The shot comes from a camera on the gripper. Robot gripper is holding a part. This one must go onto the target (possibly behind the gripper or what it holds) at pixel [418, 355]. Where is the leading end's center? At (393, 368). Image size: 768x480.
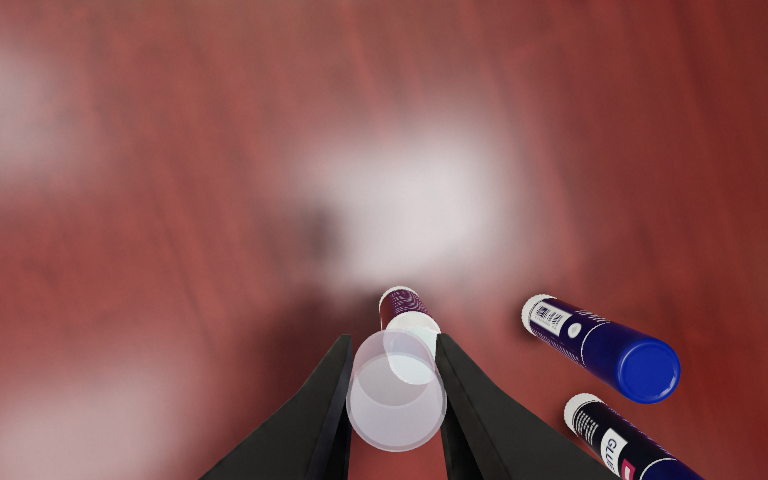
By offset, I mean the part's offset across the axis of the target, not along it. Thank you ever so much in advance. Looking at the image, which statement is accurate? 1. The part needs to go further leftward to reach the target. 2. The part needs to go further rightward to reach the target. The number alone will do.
2

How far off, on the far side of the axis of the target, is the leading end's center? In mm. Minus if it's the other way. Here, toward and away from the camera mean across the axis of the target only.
-7.1
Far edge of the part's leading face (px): (404, 407)
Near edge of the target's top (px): (410, 326)
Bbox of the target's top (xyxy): [388, 325, 448, 385]
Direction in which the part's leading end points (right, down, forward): [0.00, -0.03, 1.00]
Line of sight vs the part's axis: 19 deg
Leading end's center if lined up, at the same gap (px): (428, 382)
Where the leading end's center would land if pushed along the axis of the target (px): (389, 344)
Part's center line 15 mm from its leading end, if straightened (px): (397, 388)
